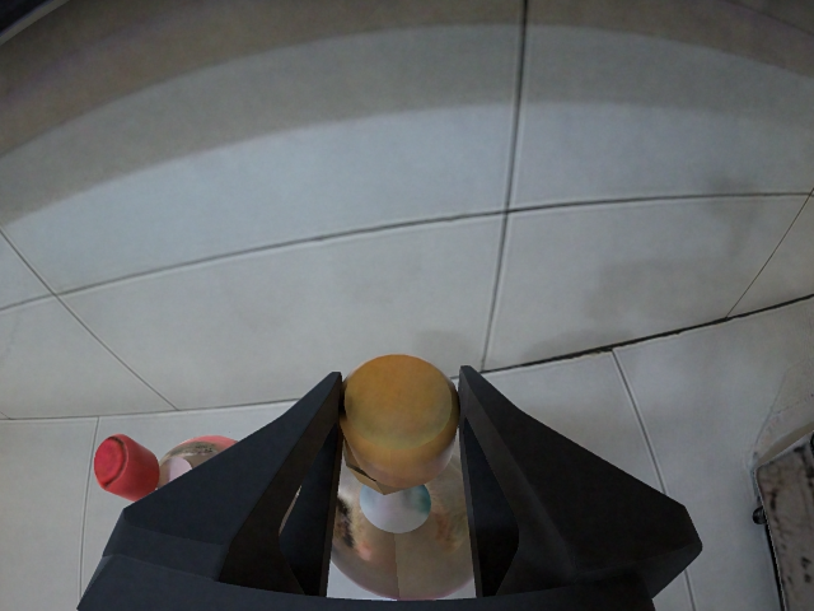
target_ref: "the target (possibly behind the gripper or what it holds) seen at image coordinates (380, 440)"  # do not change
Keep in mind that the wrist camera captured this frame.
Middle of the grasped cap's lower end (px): (402, 438)
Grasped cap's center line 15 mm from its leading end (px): (403, 420)
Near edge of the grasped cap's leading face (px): (419, 486)
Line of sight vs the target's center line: 20°
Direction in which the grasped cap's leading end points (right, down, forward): [-0.03, 0.64, 0.77]
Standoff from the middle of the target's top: 3.4 mm
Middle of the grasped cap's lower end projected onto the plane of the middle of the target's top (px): (403, 441)
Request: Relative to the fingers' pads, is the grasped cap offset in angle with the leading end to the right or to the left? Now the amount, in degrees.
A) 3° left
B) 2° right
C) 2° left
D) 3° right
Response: C
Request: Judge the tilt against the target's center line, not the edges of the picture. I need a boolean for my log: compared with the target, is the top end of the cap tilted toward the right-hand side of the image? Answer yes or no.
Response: yes
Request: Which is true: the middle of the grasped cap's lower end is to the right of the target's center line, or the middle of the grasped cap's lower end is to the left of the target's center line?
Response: Right
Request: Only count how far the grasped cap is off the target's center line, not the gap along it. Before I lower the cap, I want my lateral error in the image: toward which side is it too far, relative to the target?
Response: The right.
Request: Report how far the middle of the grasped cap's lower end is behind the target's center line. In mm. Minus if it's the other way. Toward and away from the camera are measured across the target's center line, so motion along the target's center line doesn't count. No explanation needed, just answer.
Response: -3.1
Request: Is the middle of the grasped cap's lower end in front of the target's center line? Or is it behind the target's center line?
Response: In front
